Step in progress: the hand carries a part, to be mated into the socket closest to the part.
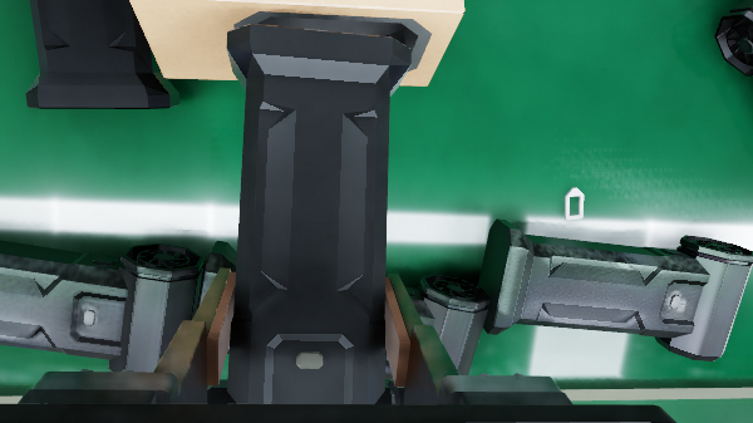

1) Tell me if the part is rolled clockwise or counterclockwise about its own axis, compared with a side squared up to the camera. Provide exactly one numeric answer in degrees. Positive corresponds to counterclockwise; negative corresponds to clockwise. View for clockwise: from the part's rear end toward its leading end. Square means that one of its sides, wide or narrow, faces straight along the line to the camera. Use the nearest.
-2

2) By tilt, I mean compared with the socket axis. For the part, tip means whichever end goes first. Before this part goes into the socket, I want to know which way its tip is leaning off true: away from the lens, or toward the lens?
Toward the lens

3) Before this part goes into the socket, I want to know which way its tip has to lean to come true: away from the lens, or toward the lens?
Away from the lens

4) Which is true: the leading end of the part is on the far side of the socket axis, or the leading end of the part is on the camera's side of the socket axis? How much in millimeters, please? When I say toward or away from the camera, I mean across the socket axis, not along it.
19 mm to the camera's side

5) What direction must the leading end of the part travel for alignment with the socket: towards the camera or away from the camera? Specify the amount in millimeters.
19 mm away

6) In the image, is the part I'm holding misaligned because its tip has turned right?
Yes
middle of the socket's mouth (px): (333, 48)
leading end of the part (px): (320, 52)
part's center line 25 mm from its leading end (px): (317, 119)
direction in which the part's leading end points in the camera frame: [0.03, -0.99, 0.11]
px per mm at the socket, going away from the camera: 1.4
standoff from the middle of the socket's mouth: 13 mm
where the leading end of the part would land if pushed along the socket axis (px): (319, 19)
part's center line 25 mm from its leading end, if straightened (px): (321, 116)
